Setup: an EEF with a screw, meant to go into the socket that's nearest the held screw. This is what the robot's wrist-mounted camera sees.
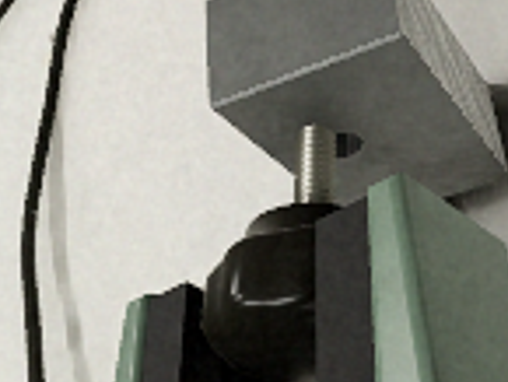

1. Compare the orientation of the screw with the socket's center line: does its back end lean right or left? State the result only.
Left
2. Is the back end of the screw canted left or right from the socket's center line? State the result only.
Left
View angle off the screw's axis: 51 degrees
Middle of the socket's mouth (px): (337, 146)
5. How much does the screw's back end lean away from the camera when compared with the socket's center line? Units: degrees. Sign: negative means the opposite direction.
-8
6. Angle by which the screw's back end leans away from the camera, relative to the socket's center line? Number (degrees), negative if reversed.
-8
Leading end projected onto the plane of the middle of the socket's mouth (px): (314, 128)
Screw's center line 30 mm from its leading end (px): (311, 327)
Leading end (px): (315, 137)
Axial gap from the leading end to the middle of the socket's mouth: 1.6 mm
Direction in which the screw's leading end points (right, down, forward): [-0.03, -0.73, 0.68]
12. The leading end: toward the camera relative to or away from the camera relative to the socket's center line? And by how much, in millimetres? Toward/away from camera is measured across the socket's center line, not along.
Toward, 6.1 mm
